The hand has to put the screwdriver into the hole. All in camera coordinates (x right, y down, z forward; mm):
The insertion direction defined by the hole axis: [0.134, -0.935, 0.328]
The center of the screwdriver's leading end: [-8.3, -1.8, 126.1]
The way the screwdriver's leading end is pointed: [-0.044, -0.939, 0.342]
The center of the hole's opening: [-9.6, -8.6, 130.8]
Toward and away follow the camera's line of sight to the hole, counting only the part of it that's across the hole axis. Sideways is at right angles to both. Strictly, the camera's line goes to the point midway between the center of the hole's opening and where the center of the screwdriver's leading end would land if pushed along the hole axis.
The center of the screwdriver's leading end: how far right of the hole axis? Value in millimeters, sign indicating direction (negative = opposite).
+2
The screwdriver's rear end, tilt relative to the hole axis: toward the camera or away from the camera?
toward
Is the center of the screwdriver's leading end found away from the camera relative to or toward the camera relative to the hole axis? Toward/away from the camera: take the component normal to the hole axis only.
toward
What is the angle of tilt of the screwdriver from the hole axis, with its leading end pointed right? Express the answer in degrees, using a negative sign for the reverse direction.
-10
